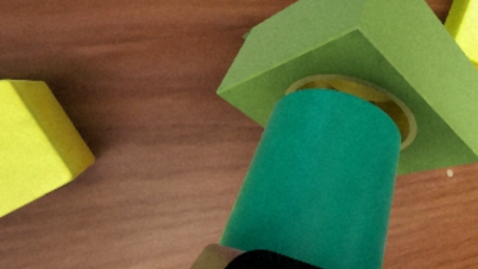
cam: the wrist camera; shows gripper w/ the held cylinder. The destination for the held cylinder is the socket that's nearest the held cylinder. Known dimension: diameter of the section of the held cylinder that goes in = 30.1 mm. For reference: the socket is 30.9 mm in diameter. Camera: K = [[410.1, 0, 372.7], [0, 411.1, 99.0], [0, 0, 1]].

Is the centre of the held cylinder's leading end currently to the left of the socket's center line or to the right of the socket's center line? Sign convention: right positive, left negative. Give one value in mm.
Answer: -2
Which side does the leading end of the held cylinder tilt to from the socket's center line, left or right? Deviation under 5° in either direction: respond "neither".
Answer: neither
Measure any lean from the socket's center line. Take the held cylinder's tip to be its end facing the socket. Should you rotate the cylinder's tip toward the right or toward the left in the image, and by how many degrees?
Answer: Toward the right, 1.7°
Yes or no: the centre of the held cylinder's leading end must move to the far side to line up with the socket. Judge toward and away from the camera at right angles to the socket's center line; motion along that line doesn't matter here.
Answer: yes
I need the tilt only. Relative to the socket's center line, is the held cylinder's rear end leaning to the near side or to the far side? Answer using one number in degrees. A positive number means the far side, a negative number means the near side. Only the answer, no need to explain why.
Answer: -1.0
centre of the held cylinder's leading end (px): x=336, y=129
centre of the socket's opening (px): x=349, y=119
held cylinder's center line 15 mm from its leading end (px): x=319, y=189
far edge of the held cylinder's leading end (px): x=328, y=158
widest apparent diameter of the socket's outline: 123 px
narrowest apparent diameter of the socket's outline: 66 px
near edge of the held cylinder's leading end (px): x=348, y=90
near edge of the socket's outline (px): x=361, y=84
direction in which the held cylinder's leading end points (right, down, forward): [0.18, -0.78, 0.60]
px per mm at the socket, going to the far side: 2.1
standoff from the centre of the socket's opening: 8 mm
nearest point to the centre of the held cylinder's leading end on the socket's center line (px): x=341, y=146
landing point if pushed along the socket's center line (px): x=345, y=101
